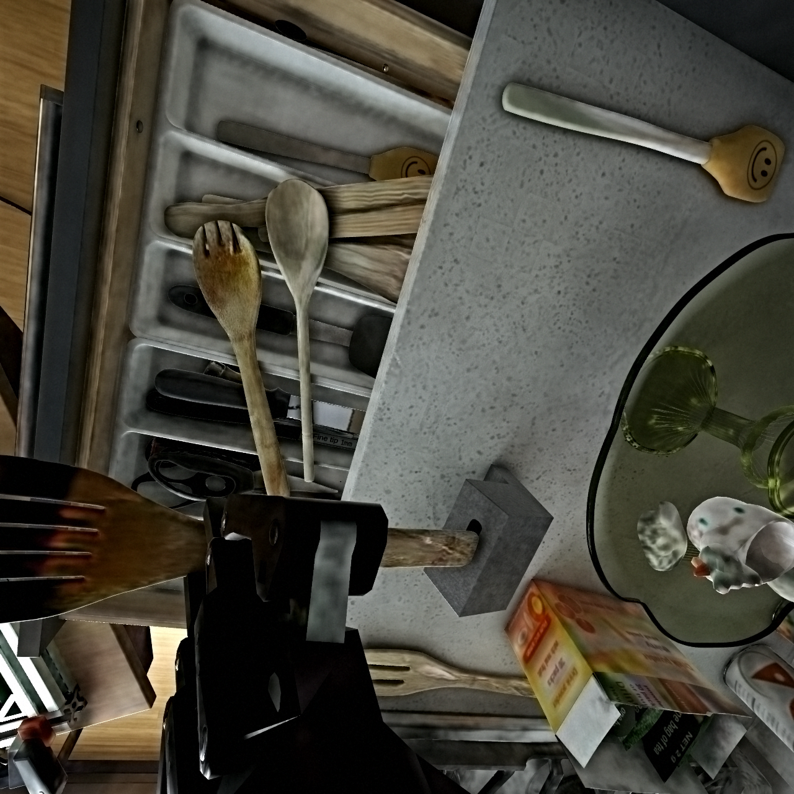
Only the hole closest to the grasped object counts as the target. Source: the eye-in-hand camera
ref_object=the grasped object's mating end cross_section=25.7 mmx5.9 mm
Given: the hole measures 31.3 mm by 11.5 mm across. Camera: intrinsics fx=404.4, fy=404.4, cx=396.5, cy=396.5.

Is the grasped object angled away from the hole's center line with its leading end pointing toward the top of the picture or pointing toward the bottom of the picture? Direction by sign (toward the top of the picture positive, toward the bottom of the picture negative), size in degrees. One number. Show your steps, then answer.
Leading end at (474, 548)
50 mm back along its center line: (420, 548)
If it were straight, that would be at (420, 549)
The difference has a component of 1.2 px toward the top of the picture
At about 1.72 px/mm, that's 1.2 / 1.72 = 0.7 mm
Its back end leans asin(0.7 / 50) = 1° that way, so its leading end points toward the bottom of the picture
Answer: -1

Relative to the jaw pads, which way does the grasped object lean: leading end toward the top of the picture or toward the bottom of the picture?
down

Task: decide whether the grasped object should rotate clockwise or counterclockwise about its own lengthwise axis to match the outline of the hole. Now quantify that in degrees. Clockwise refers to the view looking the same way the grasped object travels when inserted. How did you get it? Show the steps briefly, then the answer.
Across its leading end, its midline runs from (469, 561) to (478, 535)
Matched to the hole, that would run from (468, 560) to (480, 536)
So it's rolled about 7° counterclockwise
Answer: clockwise, 7°

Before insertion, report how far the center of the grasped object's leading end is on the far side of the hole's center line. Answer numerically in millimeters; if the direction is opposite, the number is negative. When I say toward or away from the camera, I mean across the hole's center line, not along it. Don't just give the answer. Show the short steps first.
Leading end at (474, 548), hole at (468, 539)
Gap along the axis ≈ 2.2 mm
Pushed straight in, it lands at (476, 548)
Its miss has a component of 6.8 px to the near side
Scale that way ≈ 1.07 px/mm
Offset = 6.8 / 1.07 = 6.4 mm
Answer: -6.4
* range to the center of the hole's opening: 31.0 cm
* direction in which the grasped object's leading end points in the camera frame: [0.78, 0.22, 0.58]
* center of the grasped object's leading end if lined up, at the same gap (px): (466, 539)
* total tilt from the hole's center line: 1°
